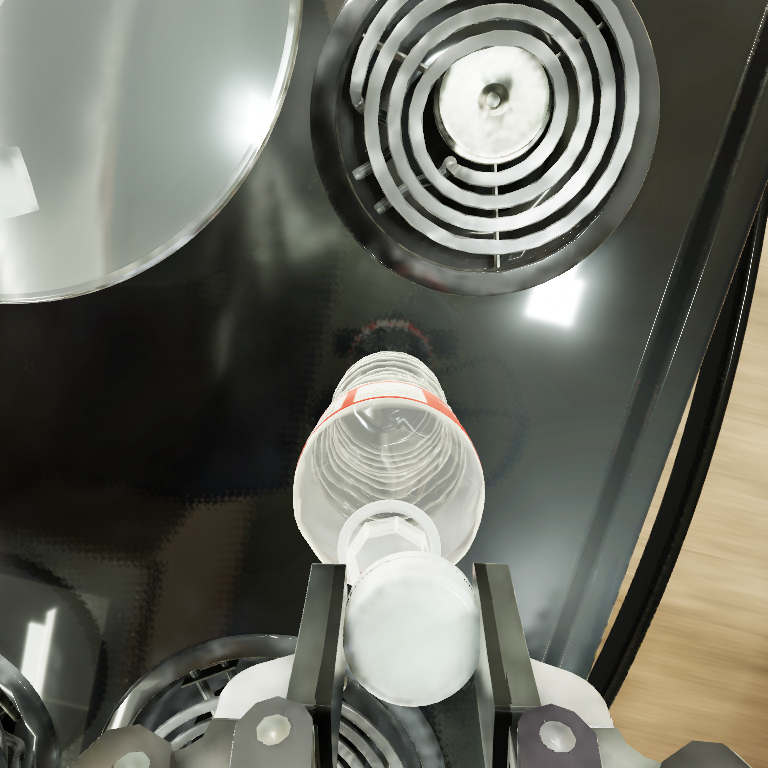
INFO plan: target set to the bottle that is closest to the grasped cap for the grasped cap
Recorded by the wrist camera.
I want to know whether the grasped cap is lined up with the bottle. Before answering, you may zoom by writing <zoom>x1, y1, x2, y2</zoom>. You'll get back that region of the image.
<zoom>250, 440, 530, 720</zoom>
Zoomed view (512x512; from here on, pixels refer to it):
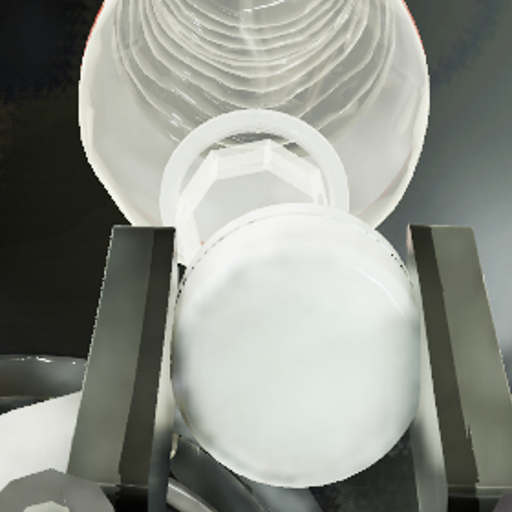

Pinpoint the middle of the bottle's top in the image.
[255, 235]

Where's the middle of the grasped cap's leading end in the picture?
[295, 320]

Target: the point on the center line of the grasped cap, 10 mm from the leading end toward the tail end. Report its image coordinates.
[296, 360]

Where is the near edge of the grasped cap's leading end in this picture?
[295, 199]

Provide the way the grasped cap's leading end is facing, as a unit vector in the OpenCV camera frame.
[0.04, -0.05, 1.00]

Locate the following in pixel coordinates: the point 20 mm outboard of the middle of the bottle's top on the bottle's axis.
[253, 312]

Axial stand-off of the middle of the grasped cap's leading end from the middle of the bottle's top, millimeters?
31.5 mm

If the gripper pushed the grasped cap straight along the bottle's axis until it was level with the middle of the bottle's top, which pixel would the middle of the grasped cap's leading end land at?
[290, 196]

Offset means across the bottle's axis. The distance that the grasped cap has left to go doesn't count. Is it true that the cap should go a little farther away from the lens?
Yes

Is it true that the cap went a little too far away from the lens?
No

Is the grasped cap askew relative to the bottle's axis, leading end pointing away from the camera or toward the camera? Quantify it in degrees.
8° away

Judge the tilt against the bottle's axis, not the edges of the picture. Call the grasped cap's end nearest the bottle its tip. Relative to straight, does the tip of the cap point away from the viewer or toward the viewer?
away

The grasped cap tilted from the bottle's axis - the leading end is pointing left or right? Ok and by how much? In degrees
1° right
